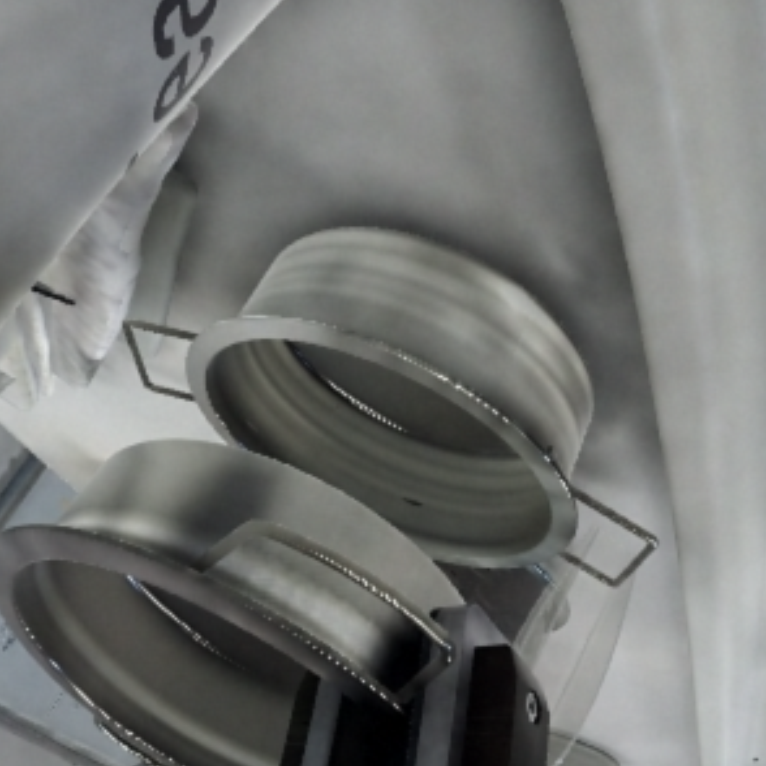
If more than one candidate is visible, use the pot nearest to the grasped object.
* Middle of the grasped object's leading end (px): (279, 592)
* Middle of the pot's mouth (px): (370, 464)
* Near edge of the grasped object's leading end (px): (335, 481)
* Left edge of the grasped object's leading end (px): (99, 486)
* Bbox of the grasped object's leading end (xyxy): [99, 434, 484, 708]
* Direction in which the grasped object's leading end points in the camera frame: [0.37, -0.60, 0.71]
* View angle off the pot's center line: 67°
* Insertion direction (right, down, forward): [0.41, -0.76, 0.51]
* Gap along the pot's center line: 40 mm
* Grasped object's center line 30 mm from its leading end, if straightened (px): (209, 725)
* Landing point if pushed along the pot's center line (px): (364, 429)
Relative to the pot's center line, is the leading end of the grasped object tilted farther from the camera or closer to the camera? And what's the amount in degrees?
Farther, 15°
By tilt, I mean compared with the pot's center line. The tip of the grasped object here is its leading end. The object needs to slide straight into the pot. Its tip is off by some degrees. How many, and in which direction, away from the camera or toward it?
15 degrees, away from the camera.
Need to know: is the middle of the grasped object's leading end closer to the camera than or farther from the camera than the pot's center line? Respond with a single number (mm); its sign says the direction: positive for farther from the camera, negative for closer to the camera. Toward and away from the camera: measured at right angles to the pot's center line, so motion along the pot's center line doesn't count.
-15
